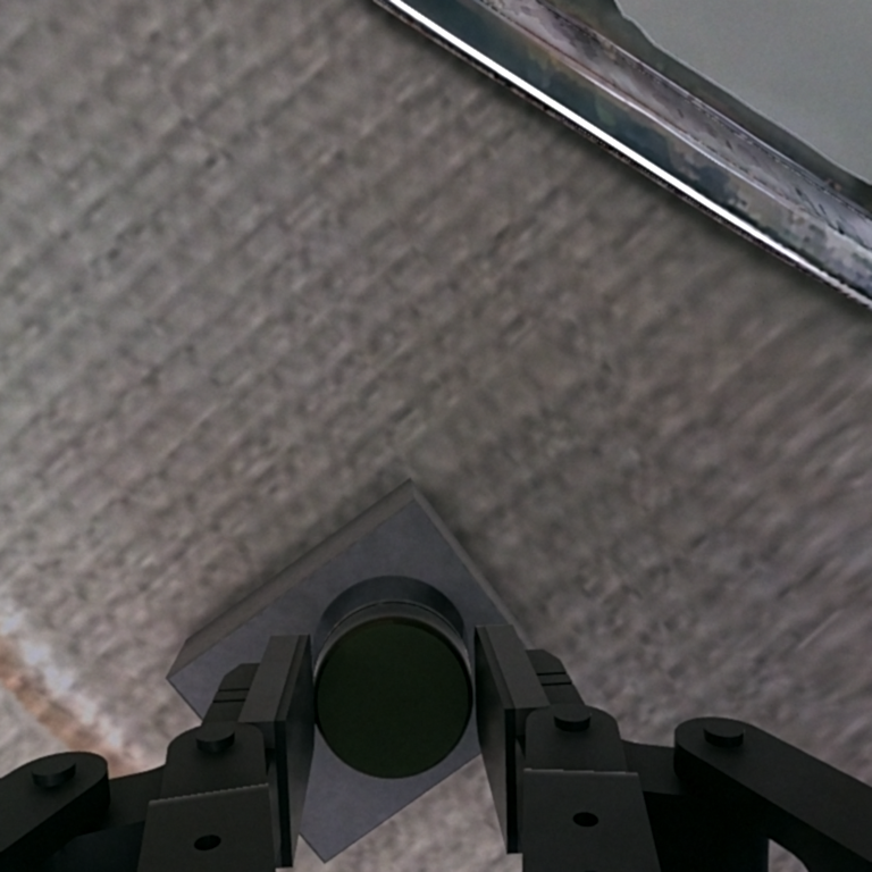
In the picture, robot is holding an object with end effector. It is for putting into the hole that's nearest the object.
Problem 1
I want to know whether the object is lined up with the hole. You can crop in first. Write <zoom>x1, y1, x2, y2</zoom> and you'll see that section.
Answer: <zoom>260, 450, 560, 750</zoom>
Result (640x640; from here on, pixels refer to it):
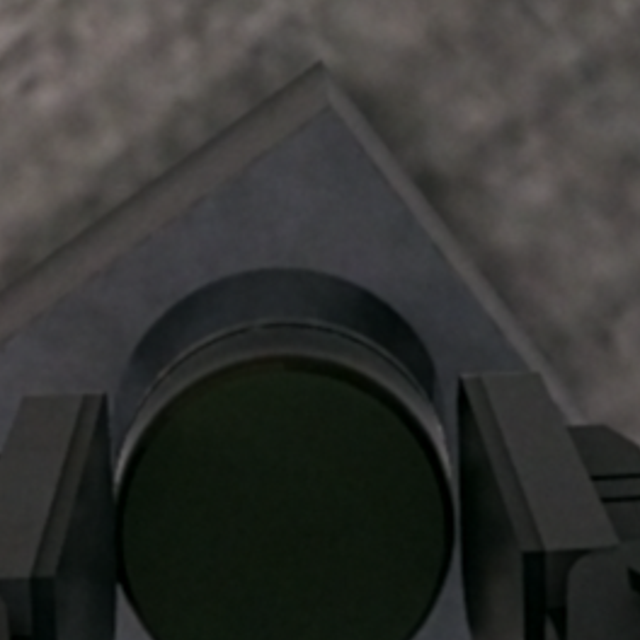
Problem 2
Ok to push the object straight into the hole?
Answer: Not yet. Swing the object's tail end 11° to the far side, pivoting on its leading end. Move the object 0.0032 m to the far side. Then guide it straight in.
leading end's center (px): (284, 480)
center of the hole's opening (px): (279, 427)
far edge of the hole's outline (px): (288, 581)
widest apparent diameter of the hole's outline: 335 px
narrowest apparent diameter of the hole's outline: 312 px
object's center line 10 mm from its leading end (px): (284, 507)
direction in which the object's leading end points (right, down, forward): [-0.05, 0.04, 1.00]
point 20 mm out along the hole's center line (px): (284, 511)
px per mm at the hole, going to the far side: 8.8
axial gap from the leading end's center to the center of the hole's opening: 0.0201 m
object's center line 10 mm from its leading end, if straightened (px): (287, 529)
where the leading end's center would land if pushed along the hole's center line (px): (279, 398)
